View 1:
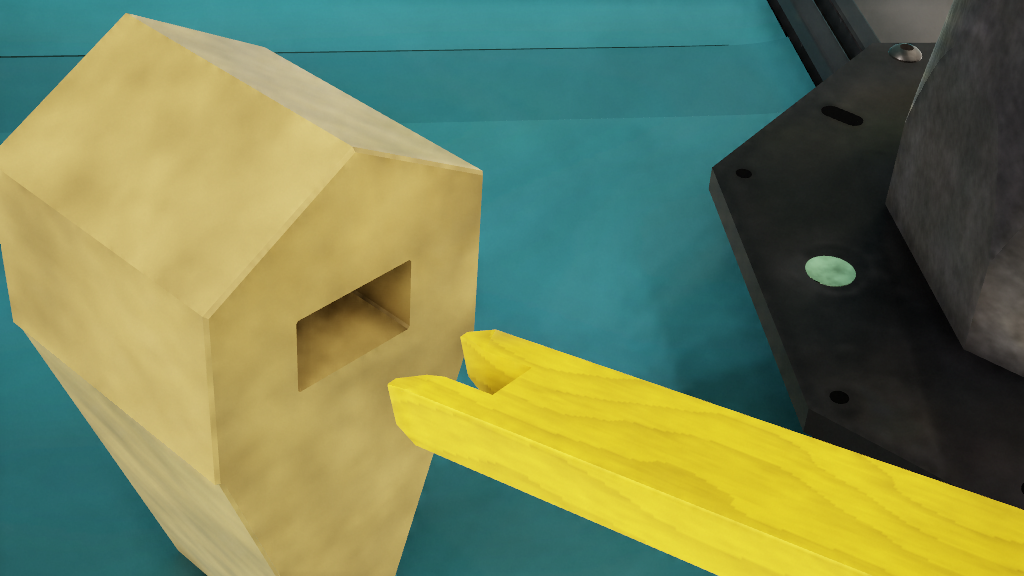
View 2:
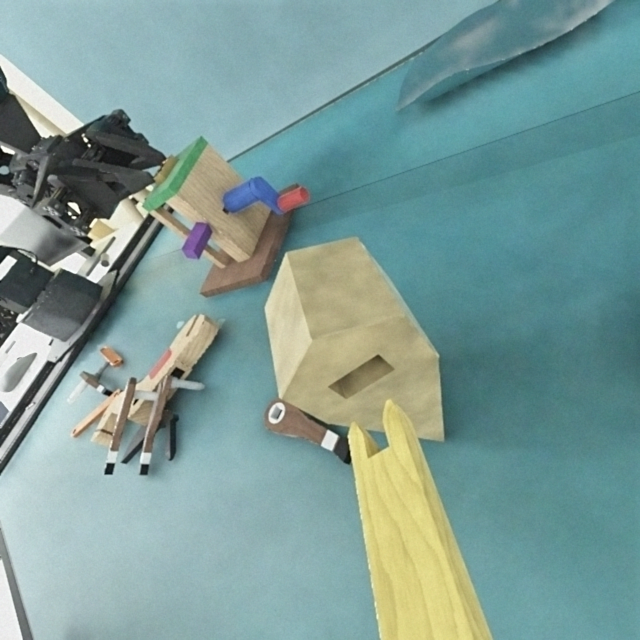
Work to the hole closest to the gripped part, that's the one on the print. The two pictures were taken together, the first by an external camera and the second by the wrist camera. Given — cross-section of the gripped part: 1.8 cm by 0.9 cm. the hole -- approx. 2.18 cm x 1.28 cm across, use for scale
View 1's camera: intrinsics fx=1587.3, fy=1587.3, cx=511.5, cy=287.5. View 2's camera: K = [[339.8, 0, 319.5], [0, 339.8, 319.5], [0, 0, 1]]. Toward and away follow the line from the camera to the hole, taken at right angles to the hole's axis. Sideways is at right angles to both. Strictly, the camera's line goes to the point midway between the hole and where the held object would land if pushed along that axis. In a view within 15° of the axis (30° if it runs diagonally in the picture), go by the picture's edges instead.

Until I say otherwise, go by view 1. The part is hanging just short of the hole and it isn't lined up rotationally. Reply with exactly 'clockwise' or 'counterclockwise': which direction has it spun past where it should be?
counterclockwise
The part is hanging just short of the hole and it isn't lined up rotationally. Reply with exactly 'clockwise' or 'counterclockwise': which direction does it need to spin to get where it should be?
clockwise
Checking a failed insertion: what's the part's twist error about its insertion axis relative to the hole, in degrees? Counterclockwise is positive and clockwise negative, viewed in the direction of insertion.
2°
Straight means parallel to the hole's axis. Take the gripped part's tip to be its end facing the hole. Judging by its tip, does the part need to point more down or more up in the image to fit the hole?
up
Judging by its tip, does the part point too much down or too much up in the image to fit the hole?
down
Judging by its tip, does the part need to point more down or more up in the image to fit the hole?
up
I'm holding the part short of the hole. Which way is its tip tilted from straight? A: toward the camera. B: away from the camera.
B
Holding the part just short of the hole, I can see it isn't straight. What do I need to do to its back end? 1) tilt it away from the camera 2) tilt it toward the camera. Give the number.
1
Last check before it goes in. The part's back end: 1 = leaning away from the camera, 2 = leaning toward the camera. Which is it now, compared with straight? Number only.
2
